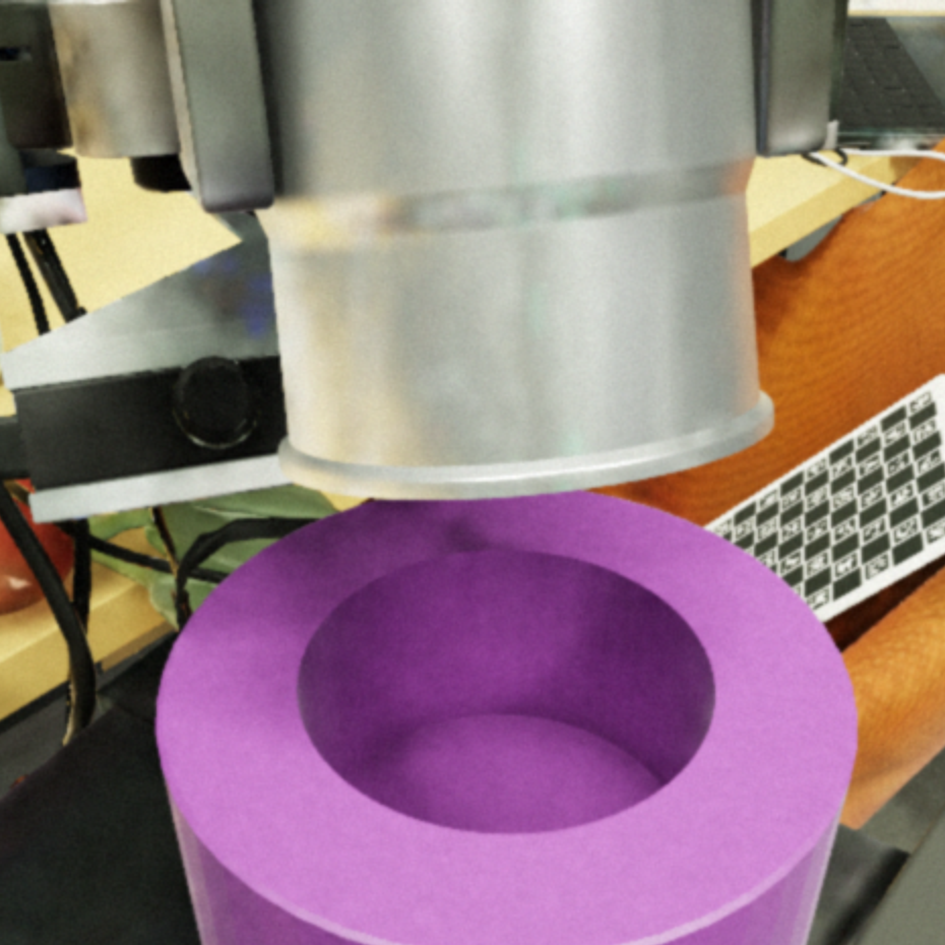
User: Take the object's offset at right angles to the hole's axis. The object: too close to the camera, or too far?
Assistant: Too close
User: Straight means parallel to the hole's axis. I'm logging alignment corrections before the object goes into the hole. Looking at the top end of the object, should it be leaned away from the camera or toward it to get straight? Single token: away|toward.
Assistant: toward
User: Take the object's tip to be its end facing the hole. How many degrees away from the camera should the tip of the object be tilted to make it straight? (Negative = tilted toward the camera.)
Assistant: 20.4°
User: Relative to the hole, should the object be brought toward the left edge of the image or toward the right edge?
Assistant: It should be brought toward the left edge.
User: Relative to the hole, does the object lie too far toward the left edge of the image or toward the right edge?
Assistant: It lies too far toward the right edge.
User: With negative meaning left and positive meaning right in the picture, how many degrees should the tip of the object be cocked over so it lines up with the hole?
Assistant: -6.3°
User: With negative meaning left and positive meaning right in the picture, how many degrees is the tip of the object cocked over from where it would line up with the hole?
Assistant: 6.3°
